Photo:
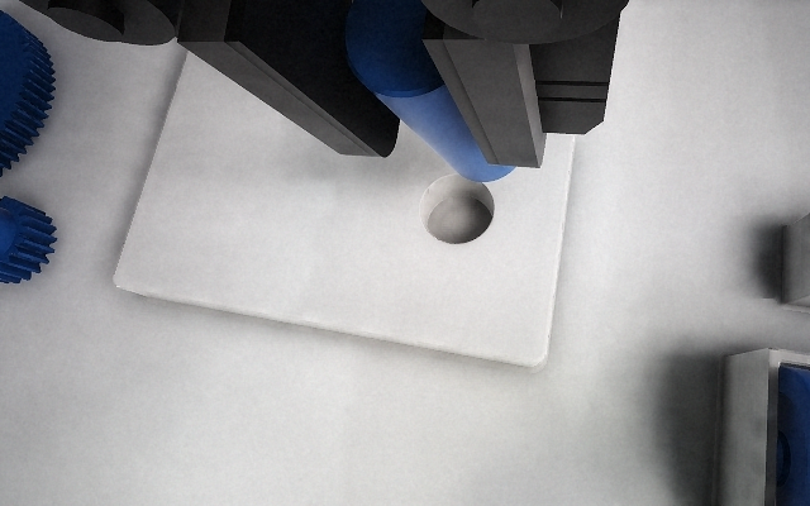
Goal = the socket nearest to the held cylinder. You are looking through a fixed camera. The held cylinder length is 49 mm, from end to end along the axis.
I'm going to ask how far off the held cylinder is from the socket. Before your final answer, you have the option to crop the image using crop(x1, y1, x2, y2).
crop(310, 0, 660, 350)
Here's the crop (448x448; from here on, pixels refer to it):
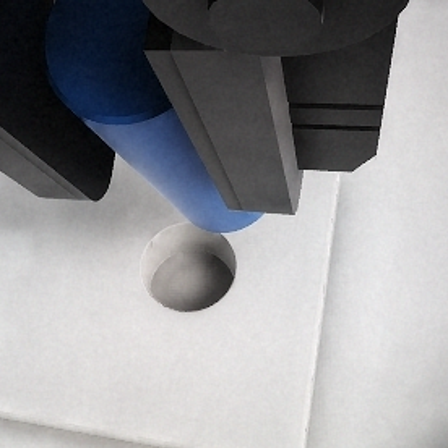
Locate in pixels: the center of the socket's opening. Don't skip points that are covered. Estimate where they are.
x=188, y=266
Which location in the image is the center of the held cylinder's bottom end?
x=225, y=181
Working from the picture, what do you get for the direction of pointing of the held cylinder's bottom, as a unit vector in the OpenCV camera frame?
[0.31, 0.07, 0.95]
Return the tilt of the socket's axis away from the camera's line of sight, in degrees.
21
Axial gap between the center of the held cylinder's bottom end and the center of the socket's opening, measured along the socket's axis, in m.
0.0196 m
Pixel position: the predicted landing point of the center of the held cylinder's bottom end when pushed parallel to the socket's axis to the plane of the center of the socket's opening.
x=226, y=232
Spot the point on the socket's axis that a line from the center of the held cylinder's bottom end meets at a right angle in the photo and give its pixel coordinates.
x=179, y=221
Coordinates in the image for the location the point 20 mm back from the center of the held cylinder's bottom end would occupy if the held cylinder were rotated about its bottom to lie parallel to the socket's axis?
x=223, y=107
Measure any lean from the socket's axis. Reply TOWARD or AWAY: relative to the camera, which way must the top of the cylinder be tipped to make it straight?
AWAY
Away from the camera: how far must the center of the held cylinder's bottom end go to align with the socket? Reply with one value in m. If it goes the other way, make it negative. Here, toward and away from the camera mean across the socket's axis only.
-0.0057
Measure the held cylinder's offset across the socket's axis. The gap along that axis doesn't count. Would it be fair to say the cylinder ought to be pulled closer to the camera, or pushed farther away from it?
pulled
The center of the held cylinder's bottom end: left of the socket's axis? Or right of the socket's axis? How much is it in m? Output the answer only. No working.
0.0075 m right
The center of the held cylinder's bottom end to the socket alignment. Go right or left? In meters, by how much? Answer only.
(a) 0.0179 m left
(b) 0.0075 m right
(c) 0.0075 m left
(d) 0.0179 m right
c
